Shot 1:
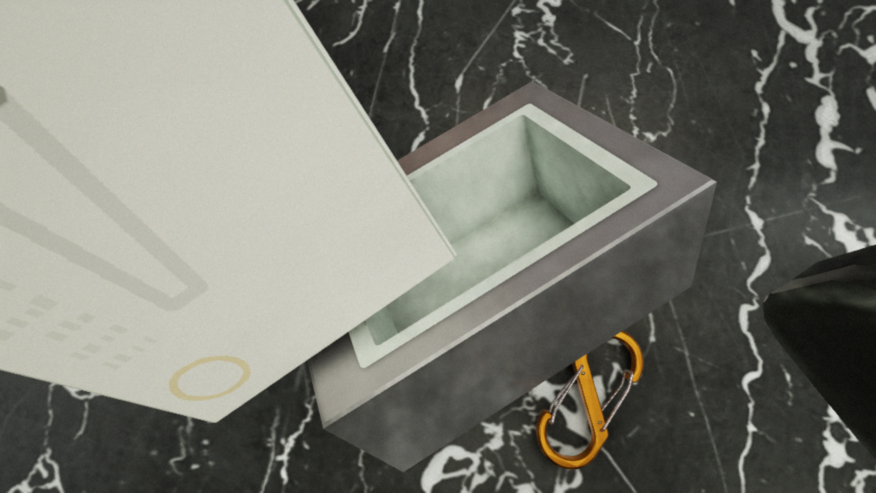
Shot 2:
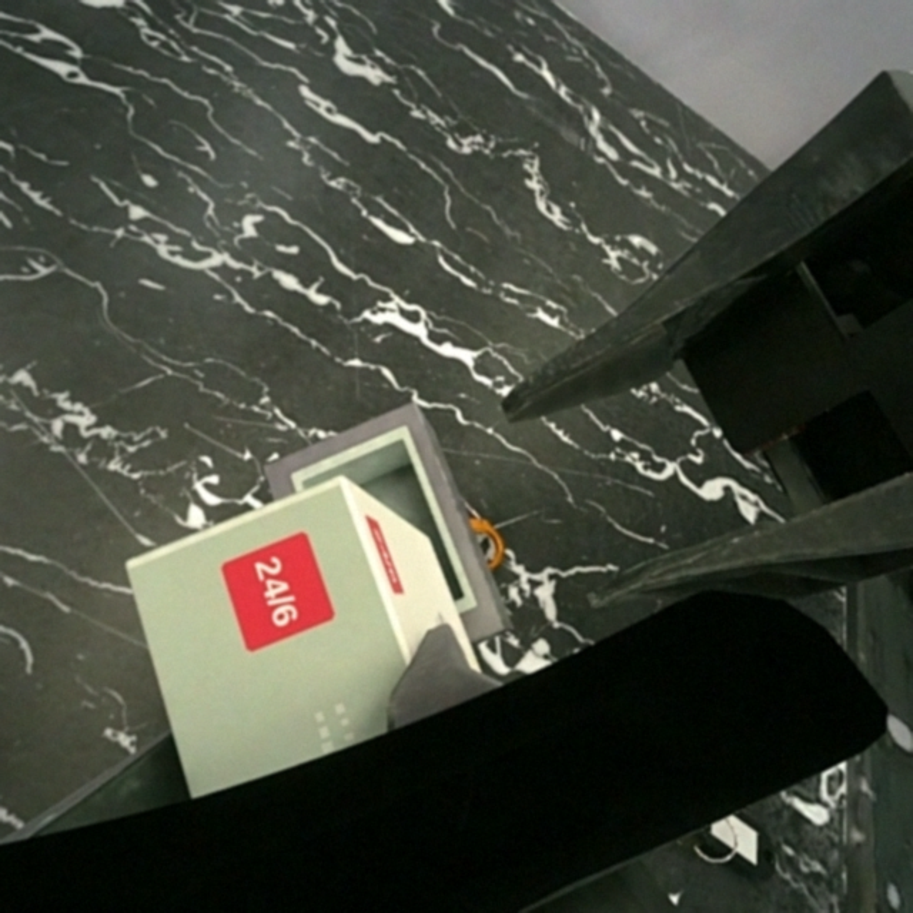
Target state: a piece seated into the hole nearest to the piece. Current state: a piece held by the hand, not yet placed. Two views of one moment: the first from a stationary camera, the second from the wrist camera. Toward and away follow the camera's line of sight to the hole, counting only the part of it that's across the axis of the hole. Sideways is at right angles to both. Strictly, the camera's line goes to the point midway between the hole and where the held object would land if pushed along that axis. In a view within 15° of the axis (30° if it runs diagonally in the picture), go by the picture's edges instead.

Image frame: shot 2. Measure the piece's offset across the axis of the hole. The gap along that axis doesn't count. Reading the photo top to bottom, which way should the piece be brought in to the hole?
Toward the top
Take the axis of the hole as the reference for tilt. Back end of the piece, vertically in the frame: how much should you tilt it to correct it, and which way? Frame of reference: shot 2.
3°, up
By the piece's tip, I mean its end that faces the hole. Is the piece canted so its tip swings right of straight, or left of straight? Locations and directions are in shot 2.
Left
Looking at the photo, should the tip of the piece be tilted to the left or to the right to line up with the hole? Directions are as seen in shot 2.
To the right.
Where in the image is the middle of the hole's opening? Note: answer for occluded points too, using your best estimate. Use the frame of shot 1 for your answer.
[461, 210]
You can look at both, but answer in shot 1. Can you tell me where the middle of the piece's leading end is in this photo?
[315, 276]
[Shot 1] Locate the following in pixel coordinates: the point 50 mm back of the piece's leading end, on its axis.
[38, 58]
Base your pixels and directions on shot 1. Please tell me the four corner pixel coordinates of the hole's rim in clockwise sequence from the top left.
[329, 228], [522, 114], [633, 187], [375, 347]
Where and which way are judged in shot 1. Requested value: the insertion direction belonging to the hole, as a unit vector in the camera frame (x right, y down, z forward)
[0.32, 0.61, 0.72]
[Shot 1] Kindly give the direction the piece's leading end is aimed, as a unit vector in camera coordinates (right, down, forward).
[0.37, 0.53, 0.76]
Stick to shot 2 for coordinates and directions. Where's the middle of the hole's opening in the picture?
[379, 536]
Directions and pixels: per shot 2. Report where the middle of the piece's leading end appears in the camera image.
[406, 639]
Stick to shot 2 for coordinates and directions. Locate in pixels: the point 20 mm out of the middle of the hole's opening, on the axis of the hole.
[361, 527]
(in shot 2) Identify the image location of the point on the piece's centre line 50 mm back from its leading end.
[375, 654]
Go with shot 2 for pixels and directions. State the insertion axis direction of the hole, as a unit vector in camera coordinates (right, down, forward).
[0.16, 0.25, 0.95]
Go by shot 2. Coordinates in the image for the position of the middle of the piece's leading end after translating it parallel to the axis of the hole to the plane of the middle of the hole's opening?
[409, 639]
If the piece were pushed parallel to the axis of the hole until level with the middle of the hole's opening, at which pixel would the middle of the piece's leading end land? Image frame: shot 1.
[325, 286]
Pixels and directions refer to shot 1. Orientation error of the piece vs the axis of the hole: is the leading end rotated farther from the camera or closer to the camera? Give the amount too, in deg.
farther, 3°
